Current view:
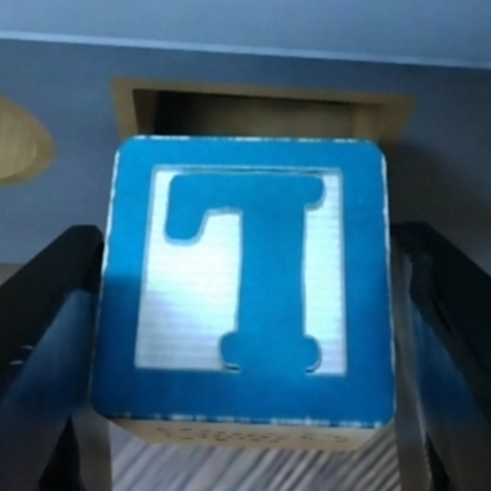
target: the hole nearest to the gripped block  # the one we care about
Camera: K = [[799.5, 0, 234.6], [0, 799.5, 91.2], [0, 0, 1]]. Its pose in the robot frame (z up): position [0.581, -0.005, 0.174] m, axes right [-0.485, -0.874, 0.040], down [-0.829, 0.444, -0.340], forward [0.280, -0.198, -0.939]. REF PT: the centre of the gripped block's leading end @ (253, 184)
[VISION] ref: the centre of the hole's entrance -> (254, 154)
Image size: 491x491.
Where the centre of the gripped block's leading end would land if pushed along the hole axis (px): (255, 140)
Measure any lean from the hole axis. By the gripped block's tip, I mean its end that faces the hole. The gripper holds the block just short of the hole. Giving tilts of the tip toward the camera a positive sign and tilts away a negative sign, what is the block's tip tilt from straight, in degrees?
+3°
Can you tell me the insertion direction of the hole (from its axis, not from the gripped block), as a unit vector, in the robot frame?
[0.83, -0.53, -0.20]
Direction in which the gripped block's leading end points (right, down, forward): [0.04, -0.88, 0.47]
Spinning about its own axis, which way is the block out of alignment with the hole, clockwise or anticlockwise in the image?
It's out anticlockwise.
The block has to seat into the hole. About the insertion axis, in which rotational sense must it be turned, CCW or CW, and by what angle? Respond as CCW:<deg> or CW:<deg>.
CW:5
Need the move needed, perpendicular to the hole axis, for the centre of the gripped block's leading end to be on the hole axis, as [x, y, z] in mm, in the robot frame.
[-0.8, 0.2, -4.1]
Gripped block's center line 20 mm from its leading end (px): (248, 342)
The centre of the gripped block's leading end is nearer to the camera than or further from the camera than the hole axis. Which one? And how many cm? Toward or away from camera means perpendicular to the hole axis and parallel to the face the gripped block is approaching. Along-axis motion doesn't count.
Nearer, 0.4 cm
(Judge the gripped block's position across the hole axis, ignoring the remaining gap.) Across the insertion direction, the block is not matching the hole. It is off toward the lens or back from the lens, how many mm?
Toward the lens, 4 mm.
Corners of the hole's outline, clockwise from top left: (131, 88), (392, 104), (351, 206), (146, 193)
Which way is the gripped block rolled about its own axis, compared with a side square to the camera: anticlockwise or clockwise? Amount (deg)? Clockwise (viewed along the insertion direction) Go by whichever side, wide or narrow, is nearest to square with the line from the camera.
Anticlockwise, 2 degrees
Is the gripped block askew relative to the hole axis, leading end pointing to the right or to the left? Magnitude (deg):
Left, 1 degree
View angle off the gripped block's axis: 69 degrees
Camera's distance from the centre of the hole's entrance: 11.1 cm
